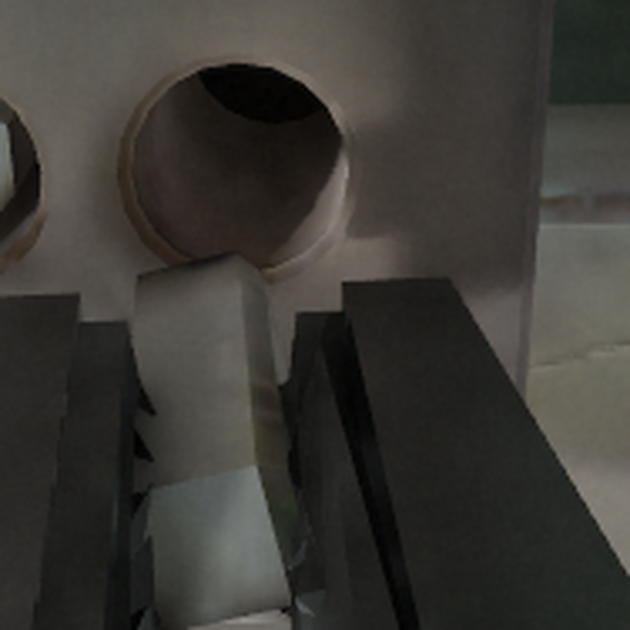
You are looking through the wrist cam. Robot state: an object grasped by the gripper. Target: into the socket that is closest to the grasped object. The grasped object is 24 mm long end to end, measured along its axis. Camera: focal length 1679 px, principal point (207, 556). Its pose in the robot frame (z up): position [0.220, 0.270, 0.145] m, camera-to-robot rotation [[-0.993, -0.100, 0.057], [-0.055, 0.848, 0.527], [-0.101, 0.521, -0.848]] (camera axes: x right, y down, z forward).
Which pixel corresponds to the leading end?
(212, 317)
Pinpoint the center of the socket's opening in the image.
(238, 174)
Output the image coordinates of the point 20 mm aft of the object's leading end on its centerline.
(219, 504)
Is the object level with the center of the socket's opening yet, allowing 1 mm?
no
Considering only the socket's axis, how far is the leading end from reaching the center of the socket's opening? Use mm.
12.8 mm
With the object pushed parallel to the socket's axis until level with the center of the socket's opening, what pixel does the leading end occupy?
(234, 224)
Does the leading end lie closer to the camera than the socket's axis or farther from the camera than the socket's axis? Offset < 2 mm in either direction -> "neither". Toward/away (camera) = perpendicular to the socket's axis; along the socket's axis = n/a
farther
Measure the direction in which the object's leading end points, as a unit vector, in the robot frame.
[0.11, 0.05, -0.99]
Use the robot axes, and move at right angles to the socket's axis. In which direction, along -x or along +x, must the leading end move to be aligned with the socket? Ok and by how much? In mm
0.0 mm
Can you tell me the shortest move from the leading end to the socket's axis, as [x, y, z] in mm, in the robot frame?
[0.0, -2.8, 0.0]
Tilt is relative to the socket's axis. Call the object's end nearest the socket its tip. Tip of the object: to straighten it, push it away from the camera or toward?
Toward
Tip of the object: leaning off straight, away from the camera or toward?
Away
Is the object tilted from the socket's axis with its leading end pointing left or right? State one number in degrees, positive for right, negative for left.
-6
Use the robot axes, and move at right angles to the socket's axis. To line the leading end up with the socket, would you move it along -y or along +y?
-y
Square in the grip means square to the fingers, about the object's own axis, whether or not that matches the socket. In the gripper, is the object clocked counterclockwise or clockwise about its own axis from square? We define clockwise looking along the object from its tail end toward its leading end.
counterclockwise
